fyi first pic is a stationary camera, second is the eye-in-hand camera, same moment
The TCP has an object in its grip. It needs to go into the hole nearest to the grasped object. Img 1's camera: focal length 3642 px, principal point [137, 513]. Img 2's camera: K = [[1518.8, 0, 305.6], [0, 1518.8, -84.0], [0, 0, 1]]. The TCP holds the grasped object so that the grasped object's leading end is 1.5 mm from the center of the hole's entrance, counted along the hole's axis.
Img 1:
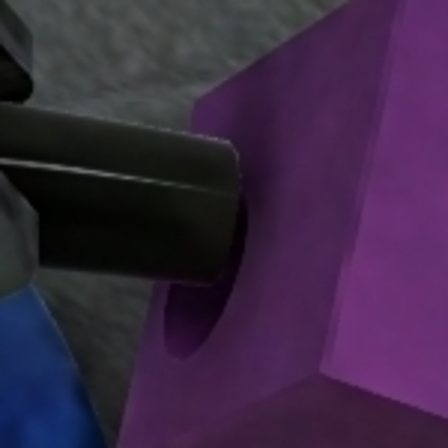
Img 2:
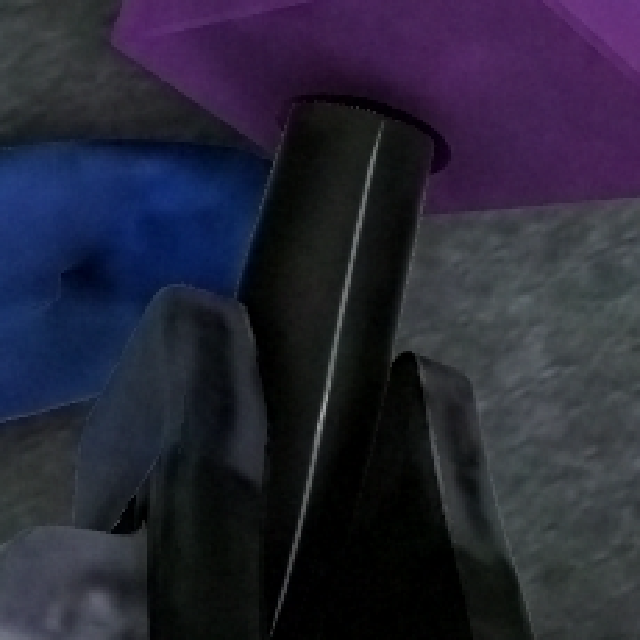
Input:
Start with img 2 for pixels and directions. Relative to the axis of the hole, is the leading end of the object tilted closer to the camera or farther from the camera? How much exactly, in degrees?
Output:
13 deg closer
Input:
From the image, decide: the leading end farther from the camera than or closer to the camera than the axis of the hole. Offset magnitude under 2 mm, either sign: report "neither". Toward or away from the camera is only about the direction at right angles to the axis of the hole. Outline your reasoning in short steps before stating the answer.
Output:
Img 2: leading end at [363, 124], hole at [362, 137]
Img 1: leading end at [220, 214], hole at [204, 273]
Let g be the gap along the axis, d the offset away from img 2's camera, and s the offset to the right in img 2
s ≈ -0.3 mm
In img 2 it looks -1.2 mm out along the axis: 0.92 g + 0.4 d = -1.2
In img 1 it looks -5.9 mm across the axis (down is positive): 0.9 d + 0.44 s = -5.9
Solving: g = 1.5 mm, d = -6.4 mm
=> closer
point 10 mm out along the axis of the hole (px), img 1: [113, 240]
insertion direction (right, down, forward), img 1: [0.89, 0.30, 0.34]
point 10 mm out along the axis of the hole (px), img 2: [338, 229]
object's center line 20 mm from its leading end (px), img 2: [310, 332]
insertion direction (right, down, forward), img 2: [0.25, -0.82, 0.51]
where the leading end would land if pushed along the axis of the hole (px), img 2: [366, 110]
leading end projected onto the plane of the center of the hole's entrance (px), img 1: [233, 219]
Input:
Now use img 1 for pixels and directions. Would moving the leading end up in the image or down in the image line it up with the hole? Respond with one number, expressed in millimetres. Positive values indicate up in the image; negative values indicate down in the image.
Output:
-6.0
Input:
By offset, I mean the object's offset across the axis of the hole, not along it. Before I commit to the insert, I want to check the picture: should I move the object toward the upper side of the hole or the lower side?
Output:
Move it toward the lower side in the picture.
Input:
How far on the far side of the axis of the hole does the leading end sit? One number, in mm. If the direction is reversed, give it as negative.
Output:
-2.5
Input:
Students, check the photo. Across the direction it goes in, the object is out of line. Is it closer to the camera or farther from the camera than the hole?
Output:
Closer
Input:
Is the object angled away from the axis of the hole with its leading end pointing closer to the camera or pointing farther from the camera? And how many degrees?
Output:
5 deg closer
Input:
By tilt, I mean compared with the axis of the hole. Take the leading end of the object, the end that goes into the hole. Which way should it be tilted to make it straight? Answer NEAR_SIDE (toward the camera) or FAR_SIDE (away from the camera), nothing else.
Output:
FAR_SIDE
